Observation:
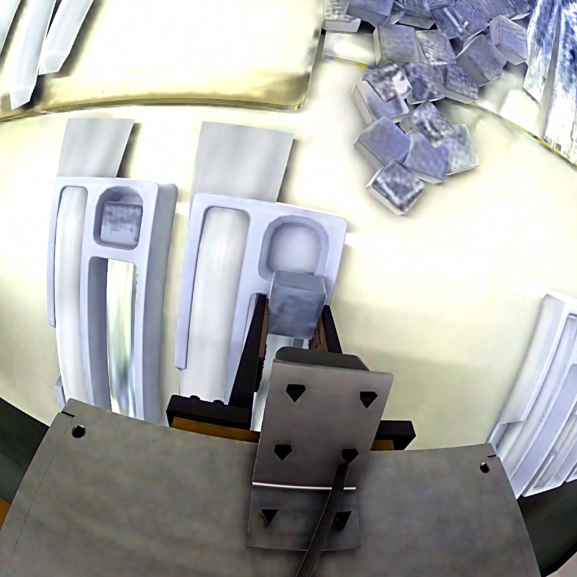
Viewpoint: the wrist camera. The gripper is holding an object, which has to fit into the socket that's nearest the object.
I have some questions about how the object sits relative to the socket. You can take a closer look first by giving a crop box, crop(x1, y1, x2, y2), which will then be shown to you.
crop(180, 150, 450, 420)
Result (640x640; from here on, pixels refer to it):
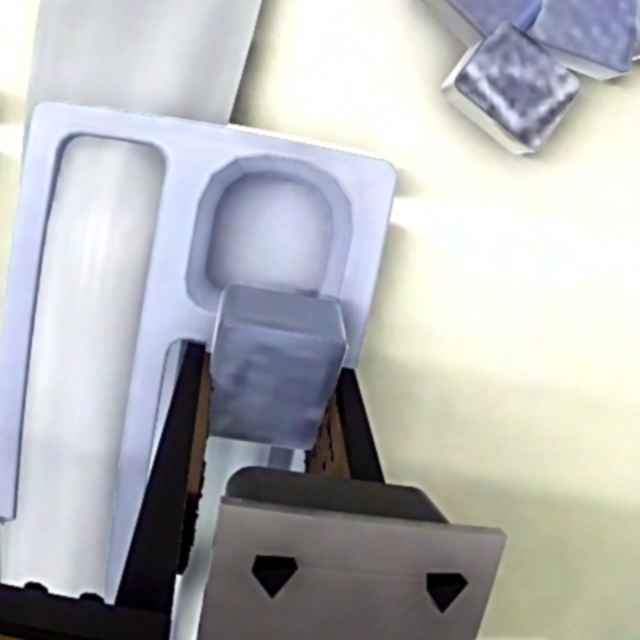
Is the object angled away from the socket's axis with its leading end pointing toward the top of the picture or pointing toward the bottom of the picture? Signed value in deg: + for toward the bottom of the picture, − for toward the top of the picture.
-20
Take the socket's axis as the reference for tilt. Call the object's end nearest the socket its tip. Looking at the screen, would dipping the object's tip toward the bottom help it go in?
Yes
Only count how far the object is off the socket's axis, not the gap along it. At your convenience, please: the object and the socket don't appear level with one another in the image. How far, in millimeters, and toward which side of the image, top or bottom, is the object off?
Toward the bottom, 22.6 mm
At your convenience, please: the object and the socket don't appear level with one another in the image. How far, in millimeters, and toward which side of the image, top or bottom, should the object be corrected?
Toward the top, 22.6 mm
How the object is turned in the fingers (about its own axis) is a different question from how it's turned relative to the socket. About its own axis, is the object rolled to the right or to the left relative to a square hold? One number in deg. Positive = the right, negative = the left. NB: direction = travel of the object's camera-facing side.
0
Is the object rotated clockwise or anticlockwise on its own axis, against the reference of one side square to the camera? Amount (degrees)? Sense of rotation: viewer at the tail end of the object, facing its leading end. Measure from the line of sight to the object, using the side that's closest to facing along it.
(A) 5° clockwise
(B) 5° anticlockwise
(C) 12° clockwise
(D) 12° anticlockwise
C
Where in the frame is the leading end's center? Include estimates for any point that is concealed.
[270, 347]
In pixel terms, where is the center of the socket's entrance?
[270, 248]
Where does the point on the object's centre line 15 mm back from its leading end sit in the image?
[270, 385]
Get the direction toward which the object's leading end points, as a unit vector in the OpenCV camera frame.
[0.01, -0.53, 0.85]
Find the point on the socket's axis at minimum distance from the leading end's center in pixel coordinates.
[270, 251]
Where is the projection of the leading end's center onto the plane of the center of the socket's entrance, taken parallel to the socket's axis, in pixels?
[270, 340]
